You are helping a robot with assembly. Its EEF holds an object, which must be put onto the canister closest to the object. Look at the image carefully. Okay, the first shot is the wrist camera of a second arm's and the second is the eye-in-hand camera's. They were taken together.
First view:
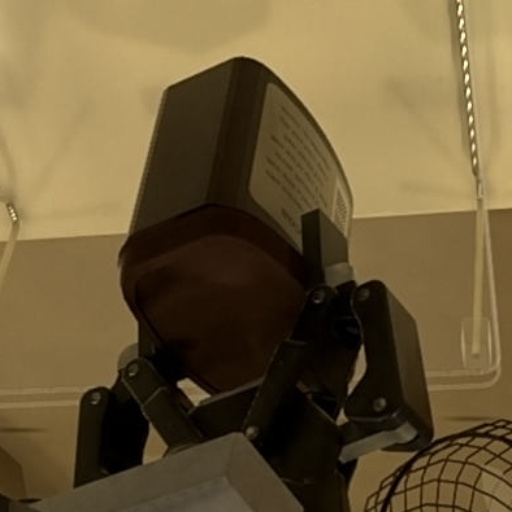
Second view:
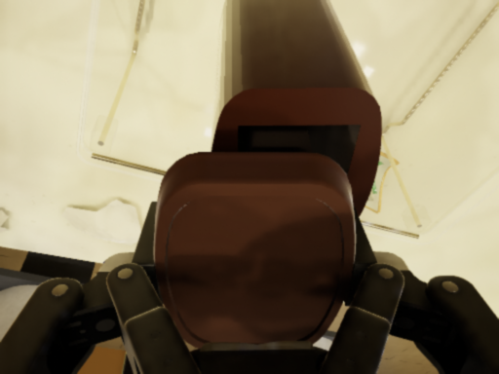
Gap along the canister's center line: 23.8 mm
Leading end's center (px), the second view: [253, 258]
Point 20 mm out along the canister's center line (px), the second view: [297, 229]
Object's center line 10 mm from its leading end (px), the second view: [253, 280]
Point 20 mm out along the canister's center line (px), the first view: [228, 337]
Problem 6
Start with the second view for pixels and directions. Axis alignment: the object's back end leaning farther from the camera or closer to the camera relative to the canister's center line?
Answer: Closer
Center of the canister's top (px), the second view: [291, 189]
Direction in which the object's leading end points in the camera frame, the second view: [-0.01, -0.64, 0.77]
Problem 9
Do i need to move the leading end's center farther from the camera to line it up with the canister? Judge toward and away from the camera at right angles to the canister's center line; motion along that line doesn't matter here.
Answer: No
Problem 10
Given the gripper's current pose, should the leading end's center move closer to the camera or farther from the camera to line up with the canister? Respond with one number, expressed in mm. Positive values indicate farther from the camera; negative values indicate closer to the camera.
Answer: -10.8
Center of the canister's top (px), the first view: [234, 303]
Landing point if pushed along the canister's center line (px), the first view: [250, 268]
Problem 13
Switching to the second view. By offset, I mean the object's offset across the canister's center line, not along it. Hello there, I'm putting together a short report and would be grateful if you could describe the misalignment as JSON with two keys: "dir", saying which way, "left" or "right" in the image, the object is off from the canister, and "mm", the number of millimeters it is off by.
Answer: {"dir": "left", "mm": 17.2}
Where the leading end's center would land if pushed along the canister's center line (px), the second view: [251, 211]
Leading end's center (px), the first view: [243, 309]
